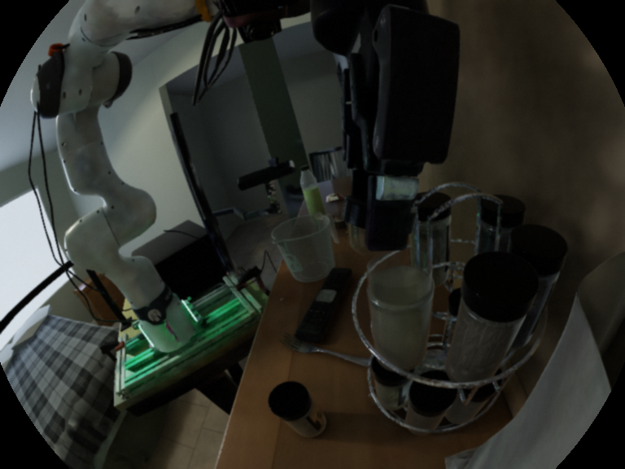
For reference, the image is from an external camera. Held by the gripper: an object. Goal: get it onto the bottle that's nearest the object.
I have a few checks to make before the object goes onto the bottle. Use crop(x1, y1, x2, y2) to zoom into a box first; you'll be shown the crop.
crop(300, 160, 470, 330)
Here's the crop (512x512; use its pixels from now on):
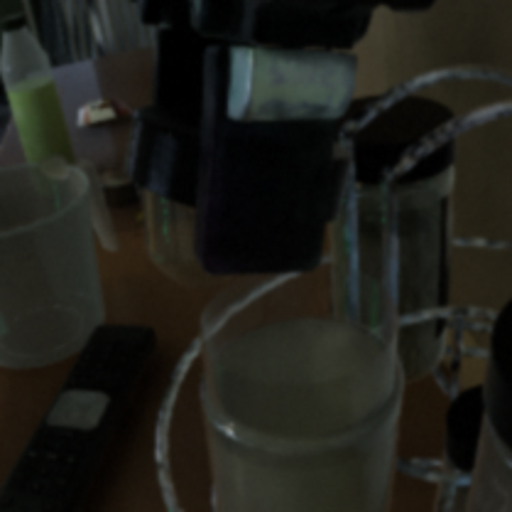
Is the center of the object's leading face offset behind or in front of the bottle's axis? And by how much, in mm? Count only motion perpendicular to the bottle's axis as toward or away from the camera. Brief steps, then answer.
Lower end at x=232, y=188, bottle at x=300, y=371
Gap along the axis ≈ 34.0 mm
Pushed straight on, it lands at x=250, y=323
Its miss has a component of 52.7 px away from the viewer
Scale that way ≈ 2.86 px/mm
Offset = 52.7 / 2.86 = 18.4 mm
So: Behind, 18.4 mm
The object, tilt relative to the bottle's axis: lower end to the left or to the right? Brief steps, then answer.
Lower end at x=232, y=188
10 mm back along its center line: x=242, y=140
If it were straight, that would be at x=225, y=142
The difference has a component of 16.5 px to the right
At about 4.95 px/mm, that's 16.5 / 4.95 = 3.3 mm
Its top leans asin(3.3 / 10) = 19° that way, so its lower end points to the left
So: Left
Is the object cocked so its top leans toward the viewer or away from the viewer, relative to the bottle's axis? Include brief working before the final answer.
If it were straight, the object would be seen about 65° from end-on
It's seen about 77° from end-on
Its top leans 77 - 65 = 12° away from the viewer, so its lower end points toward the viewer
So: Away
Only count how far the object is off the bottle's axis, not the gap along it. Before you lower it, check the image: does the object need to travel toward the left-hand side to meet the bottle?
No
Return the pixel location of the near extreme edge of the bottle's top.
x=308, y=446
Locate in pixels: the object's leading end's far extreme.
x=226, y=164
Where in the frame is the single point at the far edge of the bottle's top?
x=293, y=311
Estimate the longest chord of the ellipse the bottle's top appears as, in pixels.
202 px
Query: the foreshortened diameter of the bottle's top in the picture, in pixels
133 px
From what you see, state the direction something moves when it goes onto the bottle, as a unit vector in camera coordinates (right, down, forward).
[0.25, 0.88, 0.41]
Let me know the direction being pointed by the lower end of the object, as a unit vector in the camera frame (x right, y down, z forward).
[-0.12, 0.94, 0.32]
